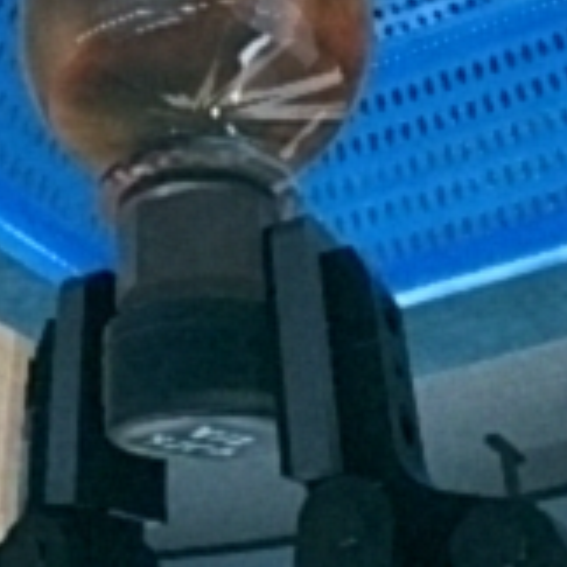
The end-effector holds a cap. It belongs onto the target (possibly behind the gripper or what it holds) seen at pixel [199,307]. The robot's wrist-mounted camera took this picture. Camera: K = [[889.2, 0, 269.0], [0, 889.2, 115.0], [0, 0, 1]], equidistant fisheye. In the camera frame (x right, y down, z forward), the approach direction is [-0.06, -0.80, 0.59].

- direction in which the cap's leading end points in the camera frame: [-0.06, -0.82, 0.57]
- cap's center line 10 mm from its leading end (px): x=207, y=398

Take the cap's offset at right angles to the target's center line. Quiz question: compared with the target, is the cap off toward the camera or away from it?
Away from it
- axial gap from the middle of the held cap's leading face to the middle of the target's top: 3 mm

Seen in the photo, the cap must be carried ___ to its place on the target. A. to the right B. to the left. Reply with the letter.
B

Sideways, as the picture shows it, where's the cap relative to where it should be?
Too far right
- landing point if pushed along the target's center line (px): x=205, y=316
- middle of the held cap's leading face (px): x=205, y=334
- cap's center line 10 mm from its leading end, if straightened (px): x=207, y=398
